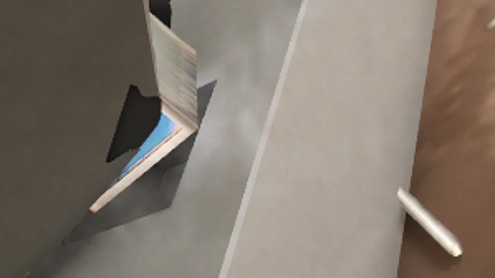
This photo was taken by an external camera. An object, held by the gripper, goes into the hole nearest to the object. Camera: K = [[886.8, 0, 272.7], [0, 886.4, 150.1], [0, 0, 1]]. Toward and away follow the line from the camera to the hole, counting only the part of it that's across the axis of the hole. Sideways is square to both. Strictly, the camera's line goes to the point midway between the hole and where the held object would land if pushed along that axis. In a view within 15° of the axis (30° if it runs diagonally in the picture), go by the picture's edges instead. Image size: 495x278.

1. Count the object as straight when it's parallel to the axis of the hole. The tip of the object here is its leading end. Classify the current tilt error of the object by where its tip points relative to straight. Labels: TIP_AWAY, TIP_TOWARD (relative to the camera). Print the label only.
TIP_TOWARD
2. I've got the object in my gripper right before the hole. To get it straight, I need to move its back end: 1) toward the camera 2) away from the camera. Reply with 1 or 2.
1
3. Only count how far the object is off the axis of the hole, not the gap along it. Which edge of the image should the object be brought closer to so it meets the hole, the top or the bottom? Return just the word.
bottom
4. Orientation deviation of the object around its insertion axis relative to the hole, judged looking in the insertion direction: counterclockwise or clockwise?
counterclockwise
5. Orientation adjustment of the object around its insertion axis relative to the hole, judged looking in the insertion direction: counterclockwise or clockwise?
clockwise
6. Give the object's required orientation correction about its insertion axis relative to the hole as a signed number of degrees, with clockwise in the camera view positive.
22°
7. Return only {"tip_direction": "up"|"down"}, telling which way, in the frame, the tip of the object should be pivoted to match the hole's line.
{"tip_direction": "down"}
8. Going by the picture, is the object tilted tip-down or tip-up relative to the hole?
tip-up
